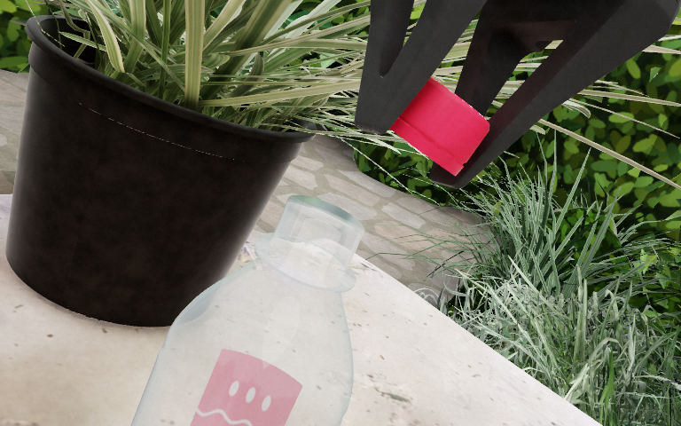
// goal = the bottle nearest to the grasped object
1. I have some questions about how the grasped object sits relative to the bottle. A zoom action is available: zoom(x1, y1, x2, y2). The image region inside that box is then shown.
zoom(280, 30, 610, 360)
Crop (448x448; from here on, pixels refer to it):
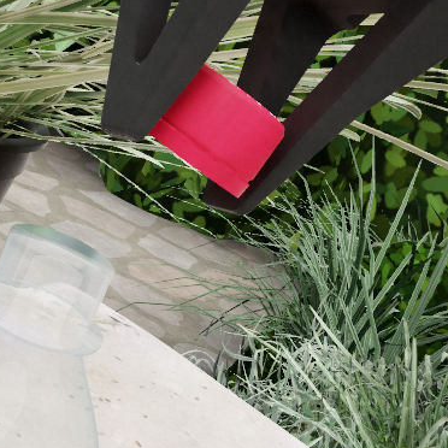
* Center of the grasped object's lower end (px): (179, 154)
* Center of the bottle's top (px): (62, 250)
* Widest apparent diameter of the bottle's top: 114 px
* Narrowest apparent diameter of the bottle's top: 34 px
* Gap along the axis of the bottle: 28.7 mm
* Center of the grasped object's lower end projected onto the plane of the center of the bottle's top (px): (126, 269)
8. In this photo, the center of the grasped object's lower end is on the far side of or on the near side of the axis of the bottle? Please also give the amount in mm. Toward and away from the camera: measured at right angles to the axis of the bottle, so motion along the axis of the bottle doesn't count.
Far side, 6.8 mm
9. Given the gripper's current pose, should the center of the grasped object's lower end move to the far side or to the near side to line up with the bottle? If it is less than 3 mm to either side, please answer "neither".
Near side
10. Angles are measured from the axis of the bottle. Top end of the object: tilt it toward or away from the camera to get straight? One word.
toward
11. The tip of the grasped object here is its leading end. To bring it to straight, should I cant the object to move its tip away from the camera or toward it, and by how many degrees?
Tip away from the camera, 8°
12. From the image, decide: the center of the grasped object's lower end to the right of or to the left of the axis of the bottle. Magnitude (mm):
Right, 14.6 mm
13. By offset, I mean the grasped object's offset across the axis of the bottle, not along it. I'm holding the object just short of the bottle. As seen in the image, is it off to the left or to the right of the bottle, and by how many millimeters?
To the right, 14.6 mm
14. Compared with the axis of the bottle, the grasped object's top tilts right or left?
Right
